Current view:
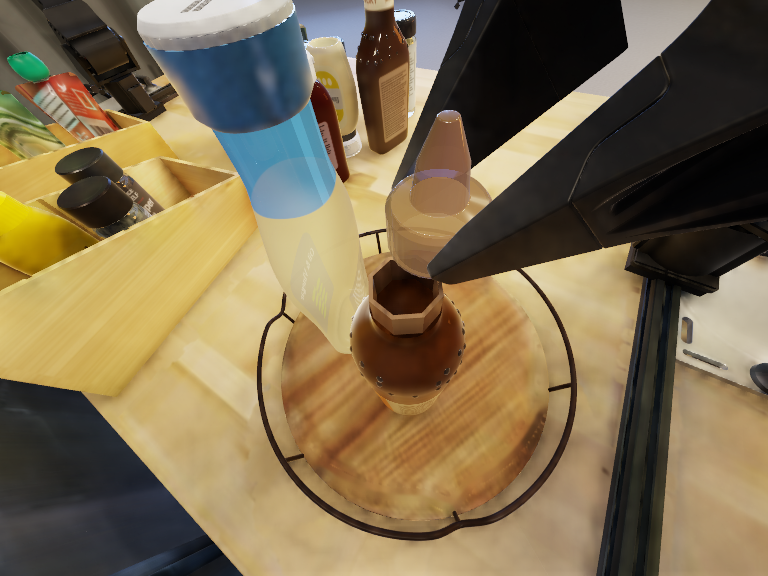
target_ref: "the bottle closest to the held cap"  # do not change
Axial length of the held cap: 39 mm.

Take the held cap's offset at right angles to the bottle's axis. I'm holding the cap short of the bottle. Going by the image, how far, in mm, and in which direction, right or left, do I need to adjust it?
8.5 mm, left

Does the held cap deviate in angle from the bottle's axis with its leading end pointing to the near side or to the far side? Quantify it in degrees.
0°

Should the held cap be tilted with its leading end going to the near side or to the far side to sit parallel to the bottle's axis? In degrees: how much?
0°

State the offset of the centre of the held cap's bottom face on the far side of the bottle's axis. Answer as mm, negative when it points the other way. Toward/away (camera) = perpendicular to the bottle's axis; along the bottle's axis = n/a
15.0

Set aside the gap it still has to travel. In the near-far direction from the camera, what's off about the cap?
It's too far from the camera.
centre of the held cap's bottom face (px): (433, 241)
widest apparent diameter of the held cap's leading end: 94 px
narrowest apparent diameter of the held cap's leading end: 71 px
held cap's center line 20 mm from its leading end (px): (439, 191)
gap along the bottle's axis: 3.9 mm
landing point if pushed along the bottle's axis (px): (432, 248)
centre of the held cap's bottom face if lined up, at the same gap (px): (404, 278)
